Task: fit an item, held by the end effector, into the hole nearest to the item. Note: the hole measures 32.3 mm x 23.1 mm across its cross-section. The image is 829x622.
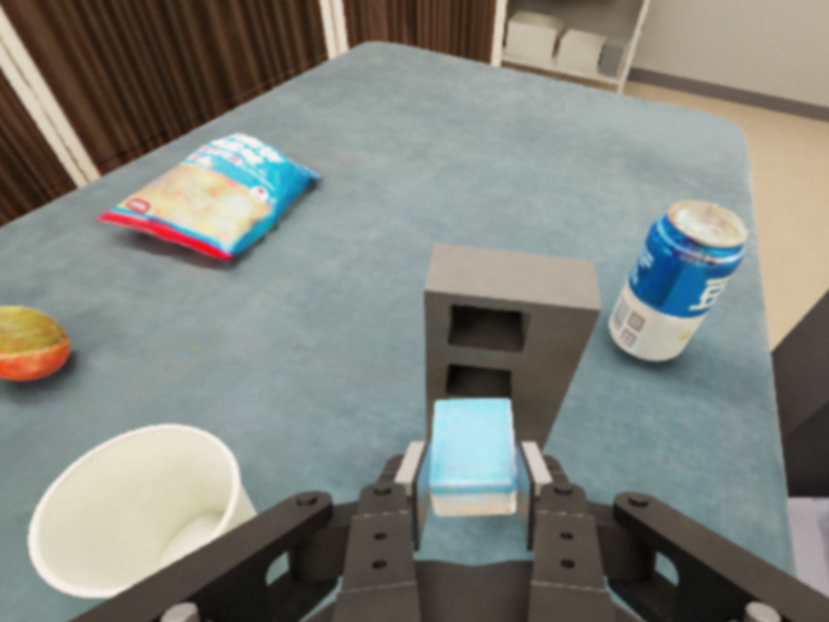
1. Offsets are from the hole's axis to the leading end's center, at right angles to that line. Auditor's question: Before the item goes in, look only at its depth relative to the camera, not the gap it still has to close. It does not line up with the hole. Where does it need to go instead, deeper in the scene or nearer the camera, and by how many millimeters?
Deeper in the scene, 4 mm
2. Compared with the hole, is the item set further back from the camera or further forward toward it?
Further forward
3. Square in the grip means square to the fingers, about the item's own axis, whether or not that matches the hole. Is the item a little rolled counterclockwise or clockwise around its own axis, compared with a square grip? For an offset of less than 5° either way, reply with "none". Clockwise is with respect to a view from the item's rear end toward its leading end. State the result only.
none
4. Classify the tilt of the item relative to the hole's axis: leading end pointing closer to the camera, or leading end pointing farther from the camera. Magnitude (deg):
7° farther
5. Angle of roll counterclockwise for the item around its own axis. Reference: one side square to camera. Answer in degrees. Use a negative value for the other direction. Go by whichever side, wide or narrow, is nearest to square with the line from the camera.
+2
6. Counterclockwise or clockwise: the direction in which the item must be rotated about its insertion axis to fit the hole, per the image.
clockwise
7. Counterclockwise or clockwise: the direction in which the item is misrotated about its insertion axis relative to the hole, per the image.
counterclockwise
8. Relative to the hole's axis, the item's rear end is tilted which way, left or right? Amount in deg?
4° right
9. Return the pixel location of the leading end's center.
(473, 414)
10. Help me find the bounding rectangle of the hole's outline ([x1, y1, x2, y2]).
[445, 363, 517, 400]
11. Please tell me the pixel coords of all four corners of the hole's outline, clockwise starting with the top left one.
(446, 363), (517, 371), (510, 400), (445, 394)
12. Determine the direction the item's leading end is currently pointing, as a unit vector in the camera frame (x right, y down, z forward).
[-0.01, -0.71, 0.71]
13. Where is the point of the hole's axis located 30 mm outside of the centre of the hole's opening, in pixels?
(475, 437)
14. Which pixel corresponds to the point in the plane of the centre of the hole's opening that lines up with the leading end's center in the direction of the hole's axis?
(476, 377)
